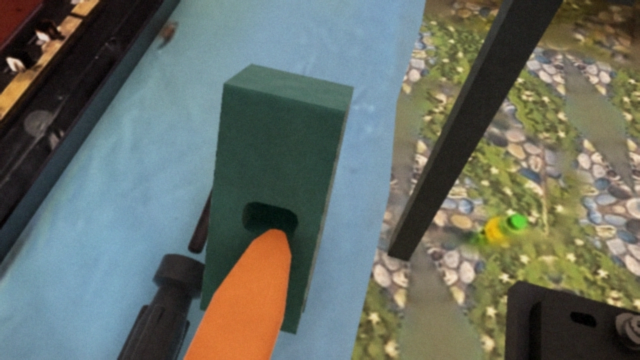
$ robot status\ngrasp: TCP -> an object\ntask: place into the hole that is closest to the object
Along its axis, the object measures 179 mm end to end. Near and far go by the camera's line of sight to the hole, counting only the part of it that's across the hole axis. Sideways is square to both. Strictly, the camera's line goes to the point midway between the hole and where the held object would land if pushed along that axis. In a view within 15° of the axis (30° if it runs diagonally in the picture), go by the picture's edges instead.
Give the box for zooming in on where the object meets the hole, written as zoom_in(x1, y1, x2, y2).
zoom_in(170, 150, 380, 360)
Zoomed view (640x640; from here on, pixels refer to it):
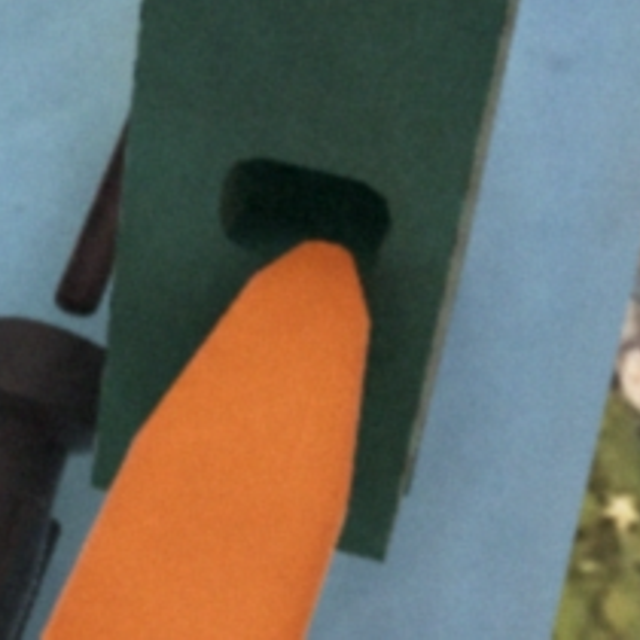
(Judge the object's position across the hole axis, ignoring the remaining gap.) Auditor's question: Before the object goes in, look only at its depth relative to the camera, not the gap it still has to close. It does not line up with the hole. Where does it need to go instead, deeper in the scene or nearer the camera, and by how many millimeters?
Nearer the camera, 3.3 mm
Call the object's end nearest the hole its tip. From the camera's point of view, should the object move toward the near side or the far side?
Toward the near side.
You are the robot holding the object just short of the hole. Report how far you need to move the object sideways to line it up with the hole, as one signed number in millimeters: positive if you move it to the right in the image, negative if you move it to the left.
-3.6 mm
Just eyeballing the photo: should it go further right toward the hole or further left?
It should go further left.
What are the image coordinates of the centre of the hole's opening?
(304, 217)
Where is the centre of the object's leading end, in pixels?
(325, 264)
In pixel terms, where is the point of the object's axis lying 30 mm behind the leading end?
(232, 496)
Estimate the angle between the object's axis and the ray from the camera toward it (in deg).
39.1°
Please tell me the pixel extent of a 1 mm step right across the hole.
10.8
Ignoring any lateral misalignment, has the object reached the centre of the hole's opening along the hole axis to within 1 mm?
yes
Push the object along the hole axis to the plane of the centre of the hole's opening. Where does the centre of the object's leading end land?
(326, 260)
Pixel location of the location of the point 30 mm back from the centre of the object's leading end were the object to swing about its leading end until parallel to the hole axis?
(235, 468)
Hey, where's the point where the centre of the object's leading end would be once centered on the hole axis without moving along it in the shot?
(302, 220)
